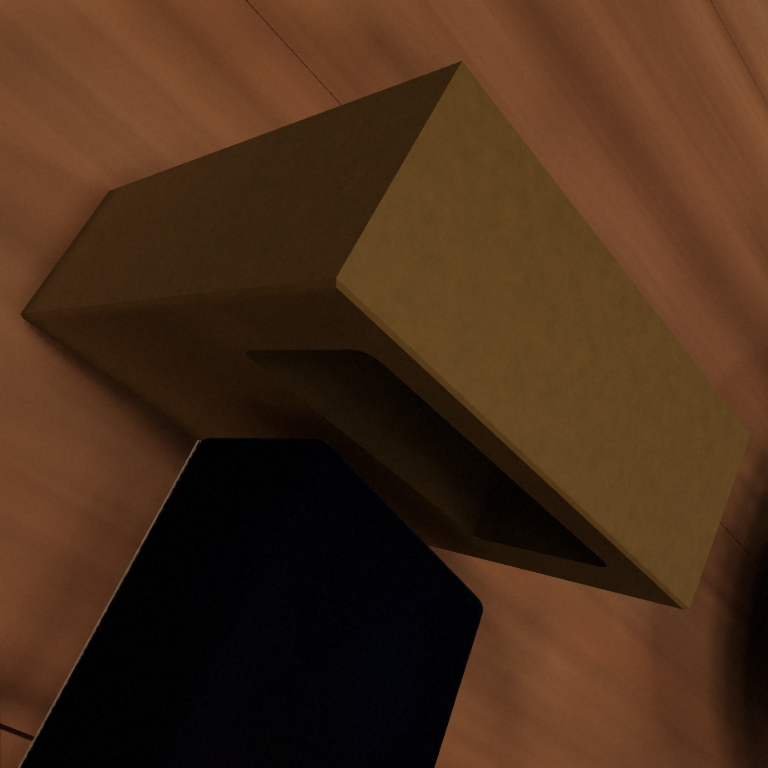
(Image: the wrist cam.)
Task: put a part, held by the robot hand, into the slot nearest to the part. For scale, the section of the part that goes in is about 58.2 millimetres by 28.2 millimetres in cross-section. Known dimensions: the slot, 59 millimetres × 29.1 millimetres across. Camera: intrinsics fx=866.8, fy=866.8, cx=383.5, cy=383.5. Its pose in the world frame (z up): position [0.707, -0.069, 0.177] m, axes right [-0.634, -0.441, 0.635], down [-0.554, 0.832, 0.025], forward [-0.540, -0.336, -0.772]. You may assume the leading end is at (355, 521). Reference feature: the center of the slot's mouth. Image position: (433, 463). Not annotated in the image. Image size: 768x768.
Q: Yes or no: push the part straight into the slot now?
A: No. Swing the part's tail end 4 deg left and 9 deg farther from the camera, pivoting on its leading end. Twist it 9 deg counterclockwise, as seen from its tail end. Move the part 7.0 mm right and 28.6 mm closer to the camera. Then push it straight in.

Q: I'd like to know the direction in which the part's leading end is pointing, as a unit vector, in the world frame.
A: [-0.04, -0.98, -0.17]

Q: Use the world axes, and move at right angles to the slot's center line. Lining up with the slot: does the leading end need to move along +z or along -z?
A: +z

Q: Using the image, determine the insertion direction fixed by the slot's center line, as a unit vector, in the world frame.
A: [0.00, -1.00, 0.00]

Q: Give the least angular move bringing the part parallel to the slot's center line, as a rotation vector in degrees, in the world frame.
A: [-10, 0, 2]

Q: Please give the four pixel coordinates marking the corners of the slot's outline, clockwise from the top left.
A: (239, 349), (366, 349), (612, 569), (476, 538)

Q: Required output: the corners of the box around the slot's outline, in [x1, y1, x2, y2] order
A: [239, 349, 612, 569]

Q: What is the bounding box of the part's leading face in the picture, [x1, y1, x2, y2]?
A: [203, 430, 489, 602]

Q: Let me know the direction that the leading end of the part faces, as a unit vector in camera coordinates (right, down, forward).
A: [0.35, -0.80, 0.48]

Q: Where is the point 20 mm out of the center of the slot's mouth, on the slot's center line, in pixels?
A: (373, 586)

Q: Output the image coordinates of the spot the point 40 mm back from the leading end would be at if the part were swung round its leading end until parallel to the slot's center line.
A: (243, 741)

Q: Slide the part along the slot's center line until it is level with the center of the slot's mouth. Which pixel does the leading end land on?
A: (374, 484)
